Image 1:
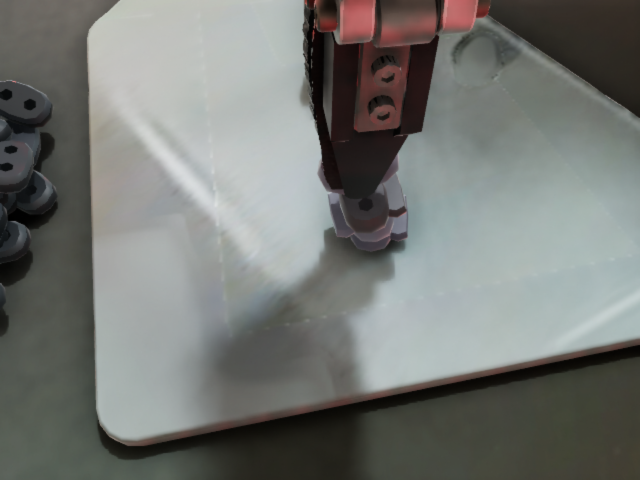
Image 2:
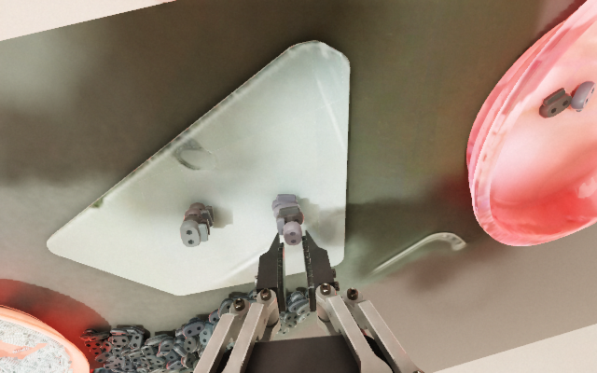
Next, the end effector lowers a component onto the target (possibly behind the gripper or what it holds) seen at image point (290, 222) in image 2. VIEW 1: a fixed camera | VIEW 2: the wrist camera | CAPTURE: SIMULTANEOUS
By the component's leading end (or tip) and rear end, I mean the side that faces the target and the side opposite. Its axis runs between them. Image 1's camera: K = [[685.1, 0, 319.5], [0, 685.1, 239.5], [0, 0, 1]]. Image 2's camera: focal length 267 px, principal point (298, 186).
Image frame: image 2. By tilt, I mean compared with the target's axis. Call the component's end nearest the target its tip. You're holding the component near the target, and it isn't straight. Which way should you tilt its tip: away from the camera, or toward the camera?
away
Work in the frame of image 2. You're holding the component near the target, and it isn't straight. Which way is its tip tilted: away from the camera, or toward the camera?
toward
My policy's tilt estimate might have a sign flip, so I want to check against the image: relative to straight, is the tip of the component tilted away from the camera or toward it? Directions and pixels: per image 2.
The tip is tilted toward the camera.
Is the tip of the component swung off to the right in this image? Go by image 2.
Yes.
